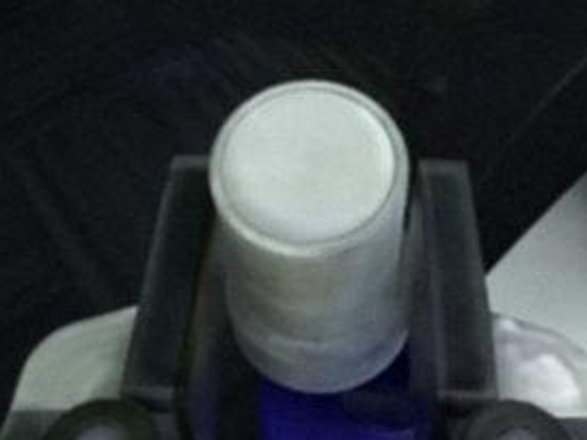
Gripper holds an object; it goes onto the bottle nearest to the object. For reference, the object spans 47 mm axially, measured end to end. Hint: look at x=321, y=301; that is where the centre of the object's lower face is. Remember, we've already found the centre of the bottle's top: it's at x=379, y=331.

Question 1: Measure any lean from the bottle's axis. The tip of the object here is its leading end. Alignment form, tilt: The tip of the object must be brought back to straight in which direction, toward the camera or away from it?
The tip must be brought back 16° toward the camera.

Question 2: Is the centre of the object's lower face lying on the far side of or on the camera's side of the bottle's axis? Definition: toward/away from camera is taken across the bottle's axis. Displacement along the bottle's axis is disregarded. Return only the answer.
far side

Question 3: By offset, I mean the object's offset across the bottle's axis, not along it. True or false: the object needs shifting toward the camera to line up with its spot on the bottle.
True

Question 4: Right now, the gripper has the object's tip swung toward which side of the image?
Left
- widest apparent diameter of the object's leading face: 183 px
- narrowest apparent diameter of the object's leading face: 174 px
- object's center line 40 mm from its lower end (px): x=312, y=189
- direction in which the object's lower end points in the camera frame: [-0.01, 0.46, 0.89]

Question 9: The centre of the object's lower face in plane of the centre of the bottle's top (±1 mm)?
no
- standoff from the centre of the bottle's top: 9.9 mm
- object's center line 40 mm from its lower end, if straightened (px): x=273, y=119
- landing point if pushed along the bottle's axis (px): x=330, y=334
